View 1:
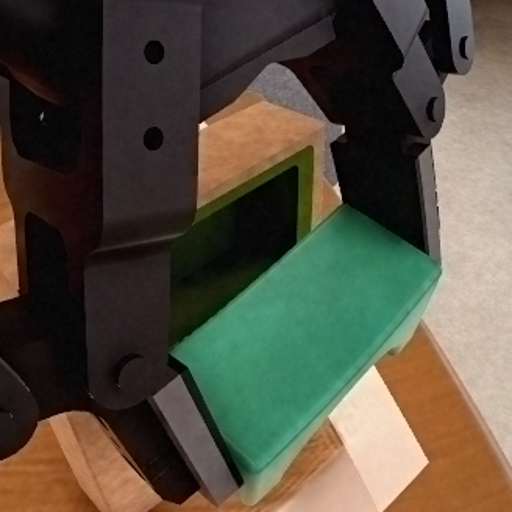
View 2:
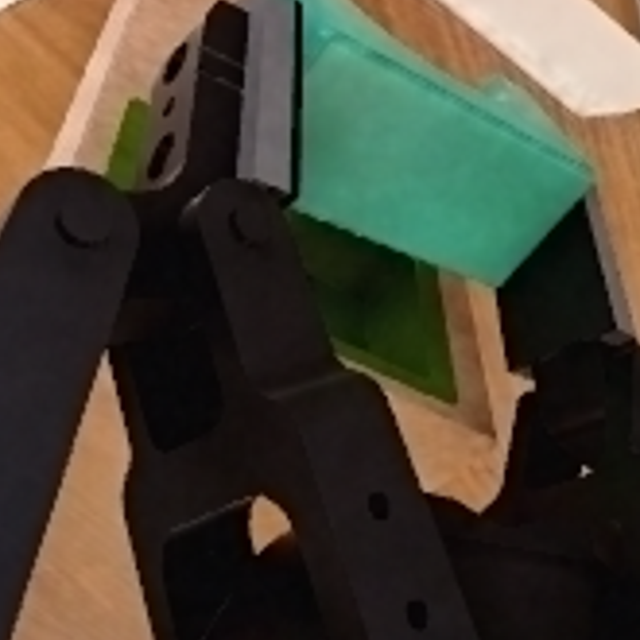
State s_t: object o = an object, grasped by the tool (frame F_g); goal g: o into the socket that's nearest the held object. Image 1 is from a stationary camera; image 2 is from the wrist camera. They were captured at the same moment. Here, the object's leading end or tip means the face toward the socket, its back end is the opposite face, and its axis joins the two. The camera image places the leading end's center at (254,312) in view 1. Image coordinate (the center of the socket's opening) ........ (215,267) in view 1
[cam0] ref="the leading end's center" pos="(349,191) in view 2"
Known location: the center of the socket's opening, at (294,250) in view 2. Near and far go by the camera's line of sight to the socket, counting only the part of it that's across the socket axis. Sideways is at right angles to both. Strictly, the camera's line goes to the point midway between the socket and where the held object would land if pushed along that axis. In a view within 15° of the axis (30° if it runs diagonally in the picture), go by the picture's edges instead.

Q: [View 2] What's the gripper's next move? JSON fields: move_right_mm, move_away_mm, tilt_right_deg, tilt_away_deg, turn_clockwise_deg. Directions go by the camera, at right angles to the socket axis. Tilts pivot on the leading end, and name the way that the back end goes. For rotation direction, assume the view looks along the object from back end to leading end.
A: {"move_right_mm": 0.5, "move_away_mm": -4.1, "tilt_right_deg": 6, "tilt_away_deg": -8, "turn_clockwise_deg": 9}
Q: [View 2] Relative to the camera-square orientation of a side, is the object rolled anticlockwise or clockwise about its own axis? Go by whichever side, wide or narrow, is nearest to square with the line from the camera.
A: anticlockwise
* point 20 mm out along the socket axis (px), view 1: (276,308)
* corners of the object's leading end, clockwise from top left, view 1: (143,367), (342,197), (328,273), (162,423)
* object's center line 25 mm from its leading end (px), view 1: (339,381)
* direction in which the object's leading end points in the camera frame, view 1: [-0.64, -0.50, 0.59]
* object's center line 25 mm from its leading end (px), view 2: (433,83)
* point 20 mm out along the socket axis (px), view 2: (361,183)
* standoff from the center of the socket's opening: 14.8 mm
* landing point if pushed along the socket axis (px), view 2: (301,239)
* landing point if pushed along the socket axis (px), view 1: (210,283)
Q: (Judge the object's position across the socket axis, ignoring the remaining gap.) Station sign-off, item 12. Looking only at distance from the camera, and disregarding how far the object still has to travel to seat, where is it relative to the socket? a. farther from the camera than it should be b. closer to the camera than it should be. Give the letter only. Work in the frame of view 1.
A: a
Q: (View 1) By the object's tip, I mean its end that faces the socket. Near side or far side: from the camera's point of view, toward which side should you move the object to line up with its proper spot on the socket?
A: Near side
